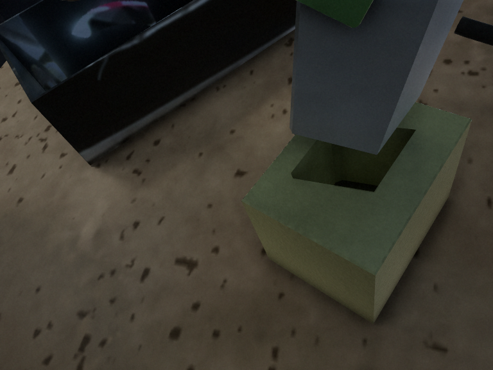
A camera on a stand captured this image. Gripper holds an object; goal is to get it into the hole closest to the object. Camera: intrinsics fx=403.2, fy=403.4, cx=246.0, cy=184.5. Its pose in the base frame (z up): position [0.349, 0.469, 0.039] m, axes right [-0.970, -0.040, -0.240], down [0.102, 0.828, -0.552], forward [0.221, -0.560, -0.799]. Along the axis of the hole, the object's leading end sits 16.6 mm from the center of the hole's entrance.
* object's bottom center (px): [354, 112]
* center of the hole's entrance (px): [351, 153]
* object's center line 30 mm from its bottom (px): [374, 36]
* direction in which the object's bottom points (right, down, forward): [0.06, 0.50, 0.87]
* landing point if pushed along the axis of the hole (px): [355, 145]
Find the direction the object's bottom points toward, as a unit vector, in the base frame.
[0.19, -0.08, -0.98]
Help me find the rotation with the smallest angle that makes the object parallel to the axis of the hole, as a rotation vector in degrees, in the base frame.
[4, 11, 0]
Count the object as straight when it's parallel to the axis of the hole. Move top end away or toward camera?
away
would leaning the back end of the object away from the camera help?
yes
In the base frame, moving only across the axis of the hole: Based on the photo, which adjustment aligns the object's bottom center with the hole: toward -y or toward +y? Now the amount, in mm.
+y, 3.3 mm
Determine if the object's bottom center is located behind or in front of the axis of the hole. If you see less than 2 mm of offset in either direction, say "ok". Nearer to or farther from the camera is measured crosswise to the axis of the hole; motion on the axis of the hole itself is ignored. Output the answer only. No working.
behind
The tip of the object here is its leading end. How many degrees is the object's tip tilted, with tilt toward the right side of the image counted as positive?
-11°
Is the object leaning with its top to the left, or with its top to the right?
Top to the right
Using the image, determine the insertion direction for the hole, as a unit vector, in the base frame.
[0.00, 0.00, -1.00]
